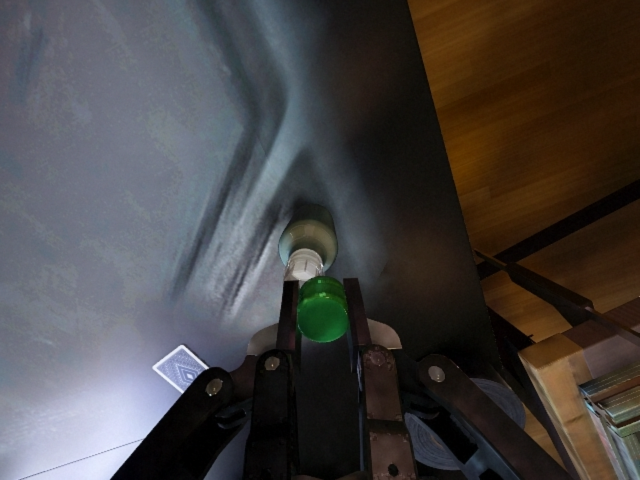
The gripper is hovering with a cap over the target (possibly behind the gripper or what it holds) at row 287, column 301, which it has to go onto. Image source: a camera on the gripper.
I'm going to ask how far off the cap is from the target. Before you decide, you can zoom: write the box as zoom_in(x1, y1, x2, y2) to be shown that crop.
zoom_in(260, 250, 380, 370)
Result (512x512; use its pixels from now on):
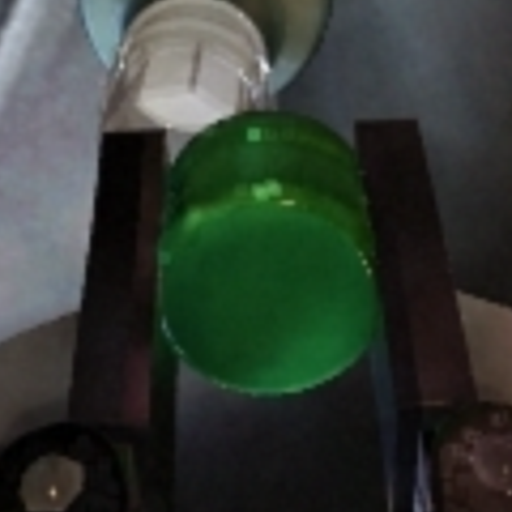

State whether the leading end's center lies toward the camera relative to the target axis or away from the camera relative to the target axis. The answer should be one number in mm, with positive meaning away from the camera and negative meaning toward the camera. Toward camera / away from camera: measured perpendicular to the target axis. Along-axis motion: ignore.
1.4

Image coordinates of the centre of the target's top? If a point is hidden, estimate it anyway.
x=176, y=158

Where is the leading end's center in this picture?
x=267, y=203

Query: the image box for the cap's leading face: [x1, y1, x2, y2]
[163, 107, 371, 294]

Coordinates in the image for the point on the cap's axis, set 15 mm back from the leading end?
x=268, y=273

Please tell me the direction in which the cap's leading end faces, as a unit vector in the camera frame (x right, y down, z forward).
[0.01, -0.27, 0.96]

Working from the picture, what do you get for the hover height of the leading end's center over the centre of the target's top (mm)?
6.9 mm

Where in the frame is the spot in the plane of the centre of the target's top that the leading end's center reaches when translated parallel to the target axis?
x=267, y=176
